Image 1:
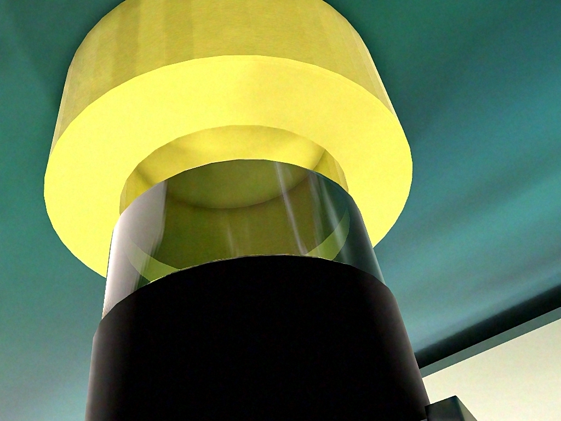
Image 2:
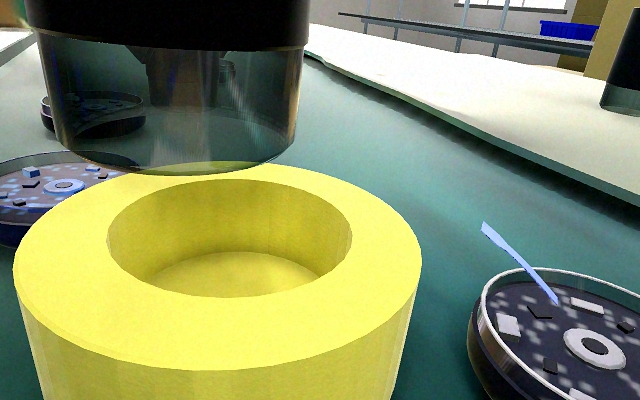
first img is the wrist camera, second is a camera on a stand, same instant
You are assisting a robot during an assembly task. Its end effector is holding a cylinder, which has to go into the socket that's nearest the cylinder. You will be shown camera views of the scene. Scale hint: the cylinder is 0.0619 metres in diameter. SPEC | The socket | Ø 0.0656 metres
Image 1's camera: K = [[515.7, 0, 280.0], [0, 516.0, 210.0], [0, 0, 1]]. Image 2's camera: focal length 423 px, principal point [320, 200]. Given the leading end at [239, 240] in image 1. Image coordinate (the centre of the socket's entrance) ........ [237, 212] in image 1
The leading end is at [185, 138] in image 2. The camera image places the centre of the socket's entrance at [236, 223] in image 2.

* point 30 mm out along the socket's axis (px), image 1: [247, 302]
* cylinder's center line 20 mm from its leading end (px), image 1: [247, 314]
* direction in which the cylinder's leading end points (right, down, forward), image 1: [-0.14, -0.75, 0.64]
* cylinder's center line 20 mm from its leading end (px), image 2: [182, 61]
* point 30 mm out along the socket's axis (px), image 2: [237, 118]
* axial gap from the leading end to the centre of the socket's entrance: 21.9 mm
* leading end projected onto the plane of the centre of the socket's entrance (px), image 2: [189, 211]
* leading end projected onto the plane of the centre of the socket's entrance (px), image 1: [232, 175]
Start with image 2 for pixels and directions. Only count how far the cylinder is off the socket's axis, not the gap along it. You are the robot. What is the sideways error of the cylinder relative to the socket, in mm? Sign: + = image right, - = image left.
-13.0 mm
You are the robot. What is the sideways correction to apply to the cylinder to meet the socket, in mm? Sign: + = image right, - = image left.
+13.0 mm
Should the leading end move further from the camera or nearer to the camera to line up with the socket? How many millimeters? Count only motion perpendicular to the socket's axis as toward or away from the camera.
8.2 mm nearer
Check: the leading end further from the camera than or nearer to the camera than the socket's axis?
further
